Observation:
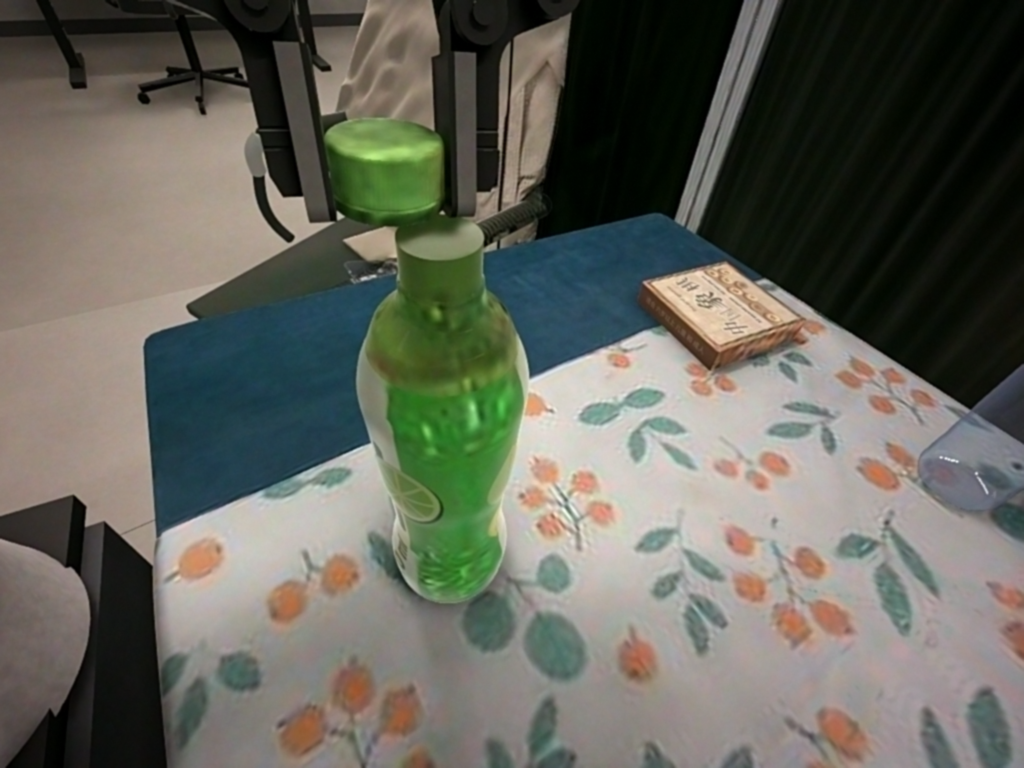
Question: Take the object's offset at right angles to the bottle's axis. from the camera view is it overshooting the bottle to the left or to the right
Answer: to the left

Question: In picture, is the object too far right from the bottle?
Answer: No

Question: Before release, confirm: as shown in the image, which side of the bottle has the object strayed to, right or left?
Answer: Left

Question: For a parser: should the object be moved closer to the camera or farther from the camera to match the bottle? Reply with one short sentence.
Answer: It should be moved closer to the camera.

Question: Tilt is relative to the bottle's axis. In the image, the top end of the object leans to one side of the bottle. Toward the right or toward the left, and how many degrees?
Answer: Toward the right, 2°

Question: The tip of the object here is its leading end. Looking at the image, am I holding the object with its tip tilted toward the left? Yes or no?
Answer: Yes
